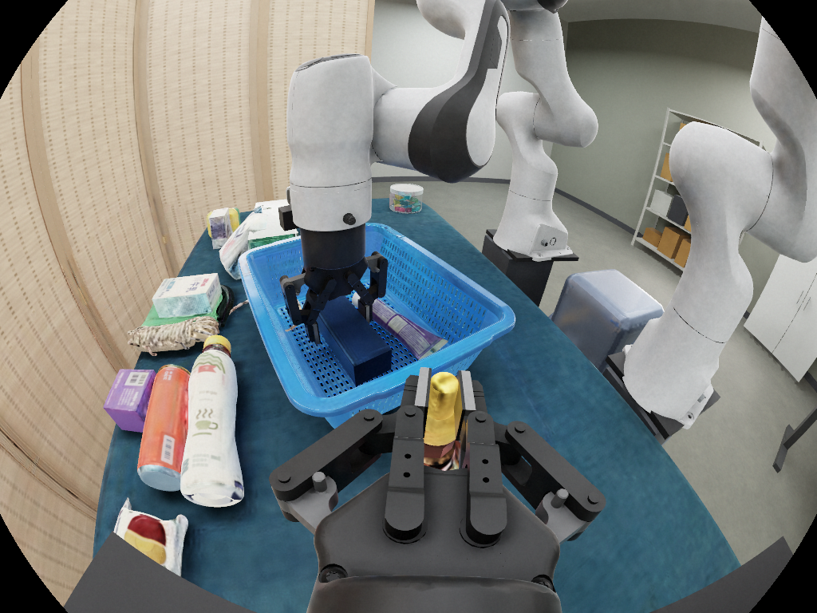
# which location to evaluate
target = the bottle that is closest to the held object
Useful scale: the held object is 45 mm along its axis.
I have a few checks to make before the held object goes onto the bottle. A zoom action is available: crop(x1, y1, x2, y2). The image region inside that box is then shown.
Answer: crop(390, 360, 520, 490)
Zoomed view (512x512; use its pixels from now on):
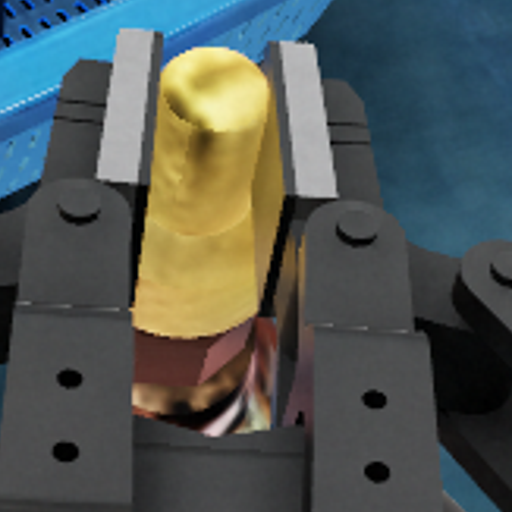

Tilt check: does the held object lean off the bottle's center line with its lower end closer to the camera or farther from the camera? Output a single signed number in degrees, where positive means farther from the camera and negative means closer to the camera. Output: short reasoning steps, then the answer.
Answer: Lower end at [180, 248]
30 mm back along its center line: [202, 148]
If it were straight, that would be at [204, 140]
The difference has a component of 7.7 px closer to the camera
At about 5.16 px/mm, that's 7.7 / 5.16 = 1.5 mm
Its rear end leans asin(1.5 / 30) = 3° that way, so its lower end points farther from the camera
Final answer: 3

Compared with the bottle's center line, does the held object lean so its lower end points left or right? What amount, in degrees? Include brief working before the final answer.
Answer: Lower end at [180, 248]
30 mm back along its center line: [202, 148]
If it were straight, that would be at [204, 140]
The difference has a component of 1.0 px left
At about 6.66 px/mm, that's 1.0 / 6.66 = 0.2 mm
Its rear end leans asin(0.2 / 30) = 0° that way
Final answer: 0°

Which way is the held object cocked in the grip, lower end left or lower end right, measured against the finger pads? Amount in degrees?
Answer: Left, 1°

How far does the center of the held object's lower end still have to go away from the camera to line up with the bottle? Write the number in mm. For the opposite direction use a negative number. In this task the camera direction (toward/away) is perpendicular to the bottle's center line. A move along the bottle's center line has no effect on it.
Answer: -4.1

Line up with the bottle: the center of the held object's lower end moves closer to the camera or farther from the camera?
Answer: Closer
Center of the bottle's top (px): [174, 275]
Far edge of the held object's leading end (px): [199, 166]
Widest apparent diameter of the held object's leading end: 208 px
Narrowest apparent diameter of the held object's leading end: 175 px
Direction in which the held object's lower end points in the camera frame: [-0.04, 0.78, 0.62]
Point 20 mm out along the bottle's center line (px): [190, 208]
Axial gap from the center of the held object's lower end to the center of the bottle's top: 2.3 mm
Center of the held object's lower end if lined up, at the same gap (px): [176, 268]
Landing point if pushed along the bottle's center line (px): [178, 255]
